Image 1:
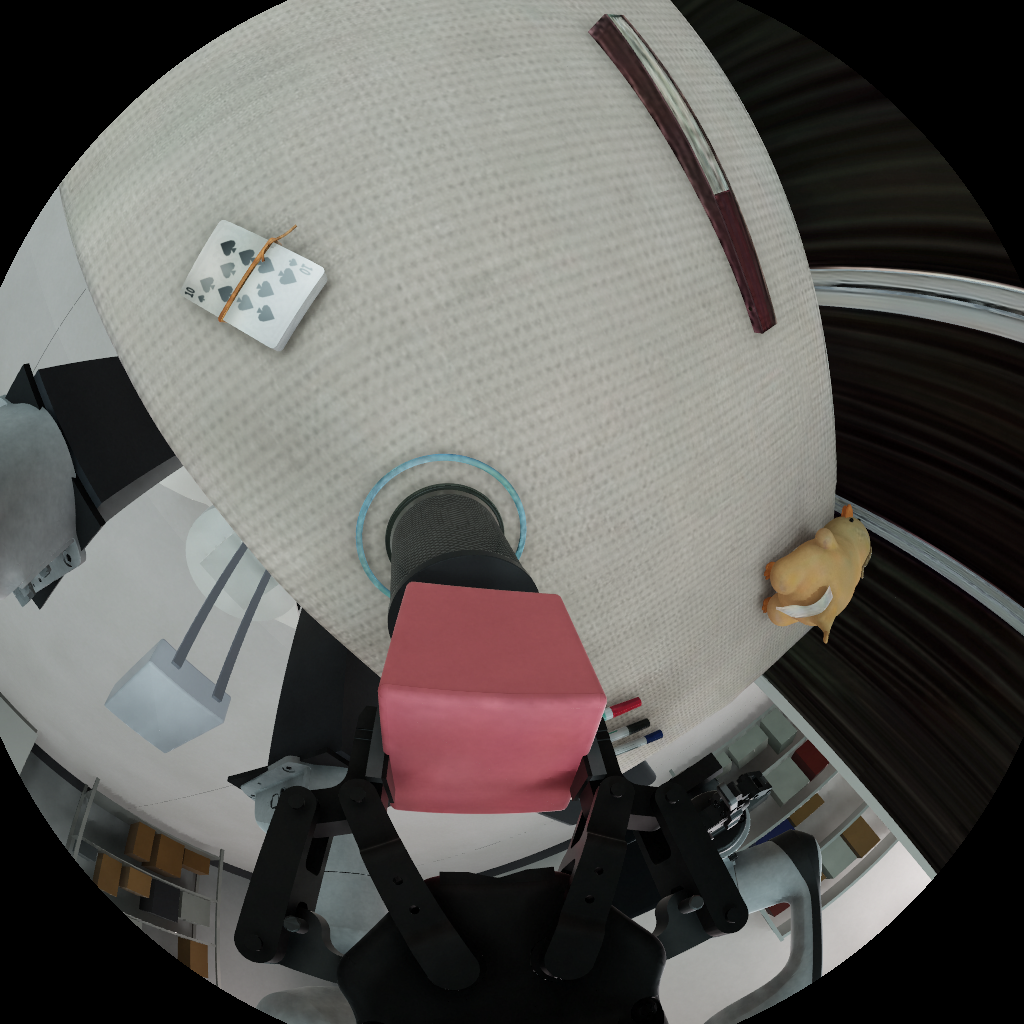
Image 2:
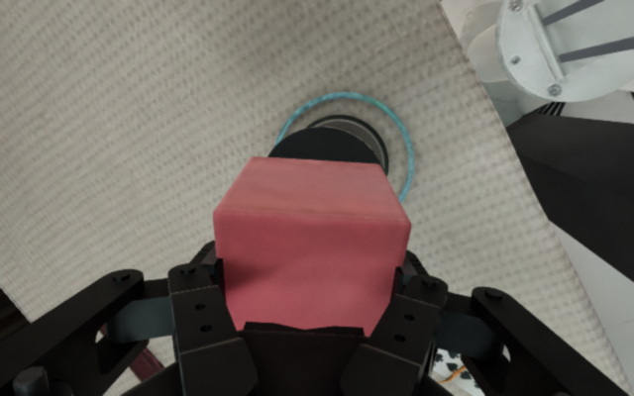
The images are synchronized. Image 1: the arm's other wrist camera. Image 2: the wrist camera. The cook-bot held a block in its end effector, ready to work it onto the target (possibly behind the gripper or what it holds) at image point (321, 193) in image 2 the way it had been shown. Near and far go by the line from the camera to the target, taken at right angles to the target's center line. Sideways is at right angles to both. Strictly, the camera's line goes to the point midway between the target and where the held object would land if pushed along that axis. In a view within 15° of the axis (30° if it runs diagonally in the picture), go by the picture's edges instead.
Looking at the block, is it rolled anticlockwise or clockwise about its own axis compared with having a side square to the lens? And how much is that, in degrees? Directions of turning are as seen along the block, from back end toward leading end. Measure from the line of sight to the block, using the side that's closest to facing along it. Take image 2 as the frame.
Clockwise, 1°
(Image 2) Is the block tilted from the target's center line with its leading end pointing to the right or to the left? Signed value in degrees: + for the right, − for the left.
-12
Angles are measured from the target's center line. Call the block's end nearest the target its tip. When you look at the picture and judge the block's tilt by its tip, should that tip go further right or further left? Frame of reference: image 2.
The tip should go further right.
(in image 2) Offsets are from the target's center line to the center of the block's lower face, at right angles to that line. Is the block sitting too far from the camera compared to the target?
Yes
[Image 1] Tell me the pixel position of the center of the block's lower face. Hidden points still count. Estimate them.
[480, 652]
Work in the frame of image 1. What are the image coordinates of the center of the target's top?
[466, 623]
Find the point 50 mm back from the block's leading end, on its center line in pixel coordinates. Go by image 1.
[486, 733]
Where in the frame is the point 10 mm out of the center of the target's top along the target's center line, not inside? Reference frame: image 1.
[470, 635]
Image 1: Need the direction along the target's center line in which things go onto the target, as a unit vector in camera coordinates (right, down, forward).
[-0.27, -0.40, 0.88]
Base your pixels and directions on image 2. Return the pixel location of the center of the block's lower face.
[310, 217]
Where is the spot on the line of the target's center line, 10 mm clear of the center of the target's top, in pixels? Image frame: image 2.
[318, 197]
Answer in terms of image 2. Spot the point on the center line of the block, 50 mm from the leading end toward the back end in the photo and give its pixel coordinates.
[307, 268]
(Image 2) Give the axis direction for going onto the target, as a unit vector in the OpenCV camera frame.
[0.18, -0.28, 0.94]
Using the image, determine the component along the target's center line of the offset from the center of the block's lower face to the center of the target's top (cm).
2.9 cm
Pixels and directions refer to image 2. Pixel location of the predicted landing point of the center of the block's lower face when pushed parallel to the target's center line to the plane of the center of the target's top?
[319, 202]
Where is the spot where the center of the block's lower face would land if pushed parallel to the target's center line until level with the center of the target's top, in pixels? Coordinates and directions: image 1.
[469, 614]
